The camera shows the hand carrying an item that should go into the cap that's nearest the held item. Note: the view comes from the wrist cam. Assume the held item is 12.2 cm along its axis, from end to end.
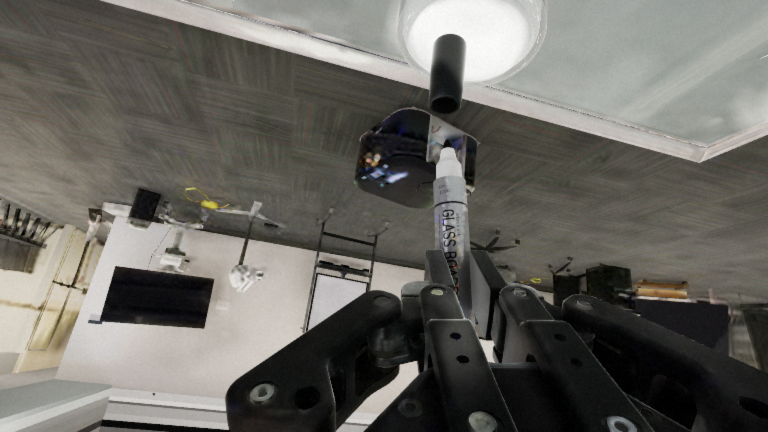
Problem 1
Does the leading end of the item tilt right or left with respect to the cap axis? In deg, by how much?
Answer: Left, 7°
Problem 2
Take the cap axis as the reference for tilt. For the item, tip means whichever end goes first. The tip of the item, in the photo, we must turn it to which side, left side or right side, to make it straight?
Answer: right
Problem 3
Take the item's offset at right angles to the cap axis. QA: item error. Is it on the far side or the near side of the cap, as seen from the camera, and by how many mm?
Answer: Far side, 8.8 mm
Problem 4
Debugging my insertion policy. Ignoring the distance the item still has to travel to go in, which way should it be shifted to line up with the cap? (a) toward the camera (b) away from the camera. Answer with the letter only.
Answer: a
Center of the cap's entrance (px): (444, 105)
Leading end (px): (447, 139)
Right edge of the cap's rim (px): (458, 106)
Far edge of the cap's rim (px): (444, 113)
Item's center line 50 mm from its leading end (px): (451, 232)
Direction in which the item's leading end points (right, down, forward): [0.01, -0.94, 0.34]
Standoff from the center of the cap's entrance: 14.1 mm
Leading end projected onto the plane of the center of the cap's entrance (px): (448, 116)
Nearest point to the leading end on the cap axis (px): (442, 129)
